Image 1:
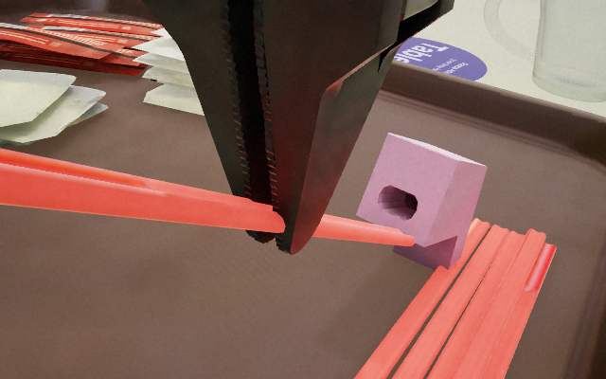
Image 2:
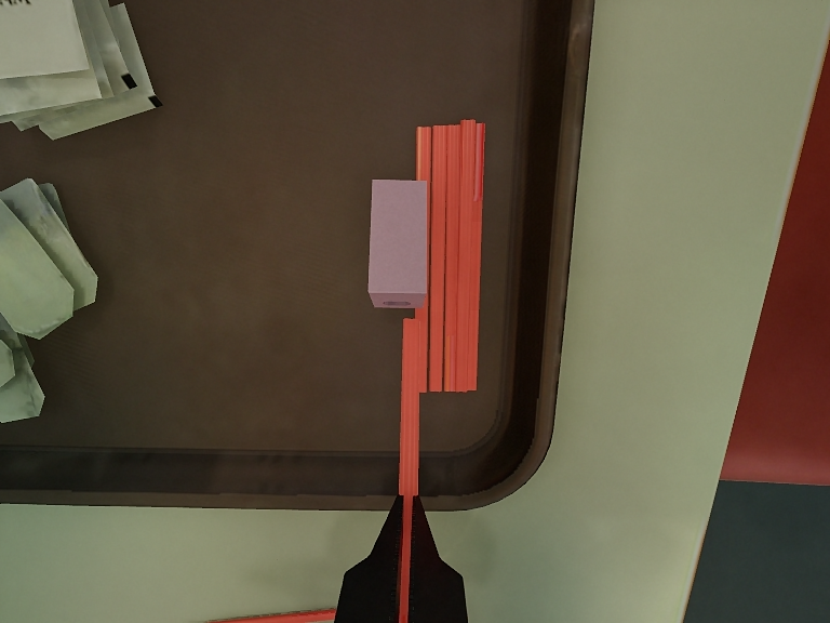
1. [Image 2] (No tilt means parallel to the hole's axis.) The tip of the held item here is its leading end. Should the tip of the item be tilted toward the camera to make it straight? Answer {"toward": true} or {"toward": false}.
{"toward": true}

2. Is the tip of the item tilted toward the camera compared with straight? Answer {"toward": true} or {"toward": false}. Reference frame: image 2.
{"toward": false}

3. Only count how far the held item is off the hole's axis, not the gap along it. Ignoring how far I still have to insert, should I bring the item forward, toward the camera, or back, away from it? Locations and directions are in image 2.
I should bring it forward.

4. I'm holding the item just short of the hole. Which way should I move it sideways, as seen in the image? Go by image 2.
Left.
